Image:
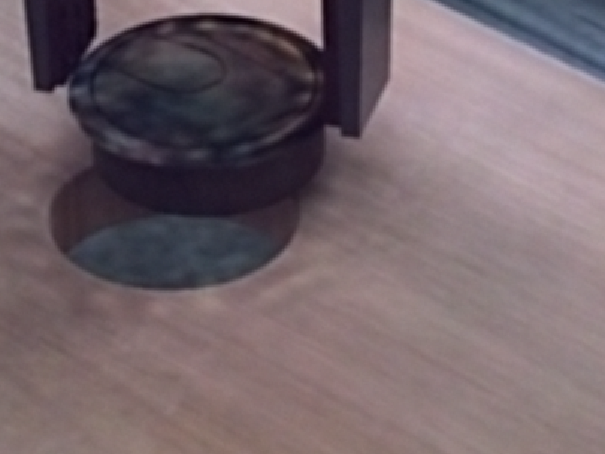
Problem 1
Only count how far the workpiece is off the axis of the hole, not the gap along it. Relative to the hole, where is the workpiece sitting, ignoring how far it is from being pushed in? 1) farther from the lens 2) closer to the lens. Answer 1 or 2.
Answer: 1

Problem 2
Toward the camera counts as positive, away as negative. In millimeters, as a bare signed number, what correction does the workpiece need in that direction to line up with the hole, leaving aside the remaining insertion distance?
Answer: 15

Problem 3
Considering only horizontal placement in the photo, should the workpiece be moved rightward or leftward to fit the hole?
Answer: It should be moved leftward.

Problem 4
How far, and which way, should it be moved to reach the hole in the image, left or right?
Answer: 7 mm left

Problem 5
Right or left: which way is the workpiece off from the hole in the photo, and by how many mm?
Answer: Right, 7 mm
